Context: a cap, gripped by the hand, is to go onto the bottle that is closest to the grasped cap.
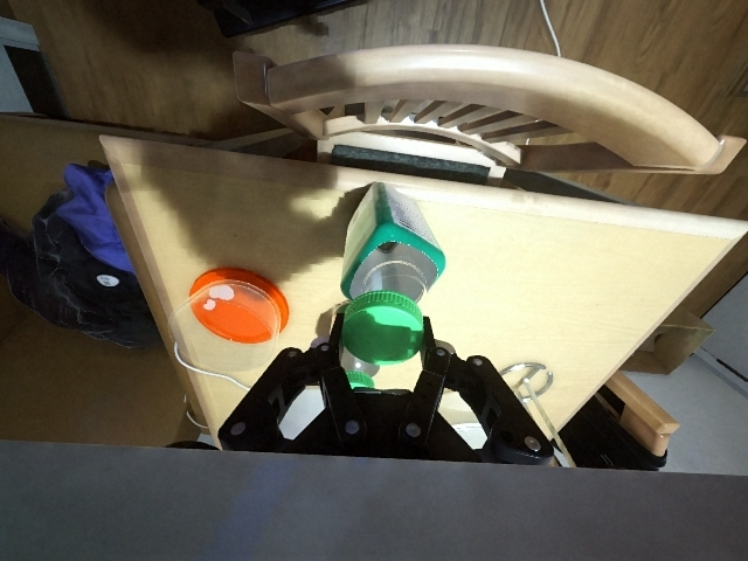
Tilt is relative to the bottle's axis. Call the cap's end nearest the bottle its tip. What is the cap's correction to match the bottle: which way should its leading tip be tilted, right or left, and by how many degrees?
Left, 5 degrees

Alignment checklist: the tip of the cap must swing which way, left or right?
left

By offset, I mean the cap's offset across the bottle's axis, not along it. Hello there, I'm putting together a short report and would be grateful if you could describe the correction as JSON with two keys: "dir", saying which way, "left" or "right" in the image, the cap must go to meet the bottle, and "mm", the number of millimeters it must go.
{"dir": "right", "mm": 11.8}

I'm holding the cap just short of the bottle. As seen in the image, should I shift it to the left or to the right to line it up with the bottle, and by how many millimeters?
To the right, 11.8 mm
